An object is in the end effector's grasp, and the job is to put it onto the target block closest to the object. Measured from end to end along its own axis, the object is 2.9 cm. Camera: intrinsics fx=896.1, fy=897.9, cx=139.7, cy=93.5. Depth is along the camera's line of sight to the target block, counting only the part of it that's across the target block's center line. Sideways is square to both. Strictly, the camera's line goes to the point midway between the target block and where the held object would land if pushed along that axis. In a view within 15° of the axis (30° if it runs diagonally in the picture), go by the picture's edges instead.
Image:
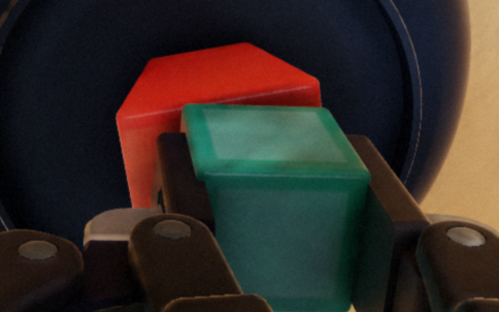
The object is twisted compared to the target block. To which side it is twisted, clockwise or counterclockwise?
Clockwise
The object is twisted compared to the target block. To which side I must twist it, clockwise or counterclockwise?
Counterclockwise
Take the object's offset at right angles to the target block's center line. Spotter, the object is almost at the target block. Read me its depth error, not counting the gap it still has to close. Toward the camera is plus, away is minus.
+3.1 mm
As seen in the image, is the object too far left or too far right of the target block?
Too far right
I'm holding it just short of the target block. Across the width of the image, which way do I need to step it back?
To the left.
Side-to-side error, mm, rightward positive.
4.7 mm
